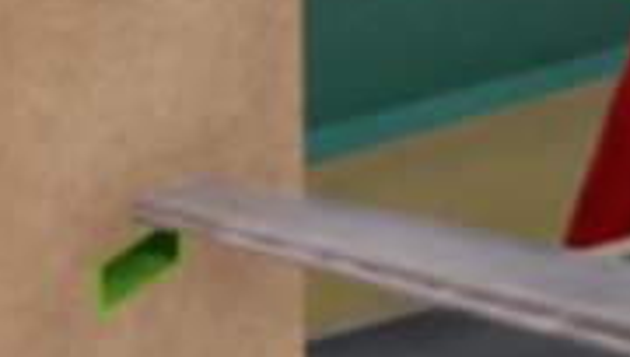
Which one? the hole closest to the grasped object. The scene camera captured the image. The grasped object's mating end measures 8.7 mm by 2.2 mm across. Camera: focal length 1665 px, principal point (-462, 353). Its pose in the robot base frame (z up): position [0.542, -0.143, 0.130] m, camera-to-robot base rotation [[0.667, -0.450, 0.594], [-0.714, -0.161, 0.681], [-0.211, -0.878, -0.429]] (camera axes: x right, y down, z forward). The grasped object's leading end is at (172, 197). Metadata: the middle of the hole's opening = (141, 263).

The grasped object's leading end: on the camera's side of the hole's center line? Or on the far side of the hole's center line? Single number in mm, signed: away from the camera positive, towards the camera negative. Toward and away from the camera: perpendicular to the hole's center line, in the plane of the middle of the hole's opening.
-5.2
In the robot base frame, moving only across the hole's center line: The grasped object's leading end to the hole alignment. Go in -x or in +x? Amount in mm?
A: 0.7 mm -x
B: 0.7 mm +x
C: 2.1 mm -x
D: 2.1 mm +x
D
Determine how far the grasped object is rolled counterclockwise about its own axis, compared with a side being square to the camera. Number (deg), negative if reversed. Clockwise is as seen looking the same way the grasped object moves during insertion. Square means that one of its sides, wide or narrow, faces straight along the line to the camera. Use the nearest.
+20
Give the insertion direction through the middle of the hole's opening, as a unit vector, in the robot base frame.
[0.13, 0.99, 0.00]
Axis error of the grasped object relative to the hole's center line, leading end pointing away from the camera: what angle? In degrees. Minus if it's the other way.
+10
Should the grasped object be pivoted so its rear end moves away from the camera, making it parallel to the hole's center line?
yes
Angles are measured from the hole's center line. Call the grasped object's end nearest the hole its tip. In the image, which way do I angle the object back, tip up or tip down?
Tip down
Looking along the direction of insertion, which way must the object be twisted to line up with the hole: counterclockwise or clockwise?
counterclockwise
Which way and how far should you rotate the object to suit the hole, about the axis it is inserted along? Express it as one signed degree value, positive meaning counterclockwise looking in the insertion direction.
+9°
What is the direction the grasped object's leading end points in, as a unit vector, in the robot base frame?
[0.31, 0.95, -0.03]
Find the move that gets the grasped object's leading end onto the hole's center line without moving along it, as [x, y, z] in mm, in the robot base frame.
[2.1, -0.3, -7.0]
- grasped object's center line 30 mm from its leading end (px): (585, 297)
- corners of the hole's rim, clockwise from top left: (101, 266), (177, 216), (179, 259), (103, 311)
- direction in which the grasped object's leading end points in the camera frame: [-0.47, -0.27, 0.84]
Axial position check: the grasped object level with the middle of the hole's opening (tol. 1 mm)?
no
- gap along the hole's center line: 4.3 mm
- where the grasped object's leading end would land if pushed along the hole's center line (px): (119, 189)
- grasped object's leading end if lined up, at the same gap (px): (192, 273)
